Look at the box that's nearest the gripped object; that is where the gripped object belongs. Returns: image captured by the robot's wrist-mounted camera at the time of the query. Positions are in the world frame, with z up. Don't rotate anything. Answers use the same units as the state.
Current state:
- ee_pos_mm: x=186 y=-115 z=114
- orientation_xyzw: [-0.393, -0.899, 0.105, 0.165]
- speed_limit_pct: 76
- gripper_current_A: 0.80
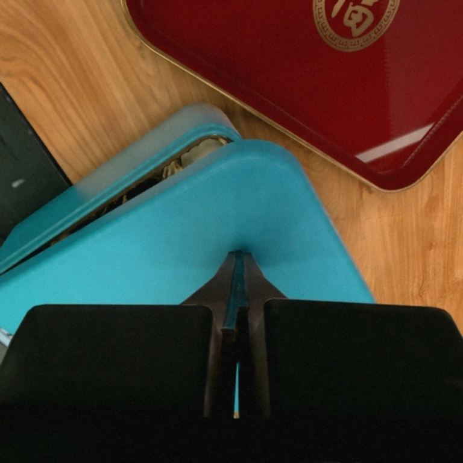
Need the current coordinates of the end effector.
x=186 y=-115 z=114
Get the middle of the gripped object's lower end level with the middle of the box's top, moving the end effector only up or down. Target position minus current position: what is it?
x=0 y=0 z=-25
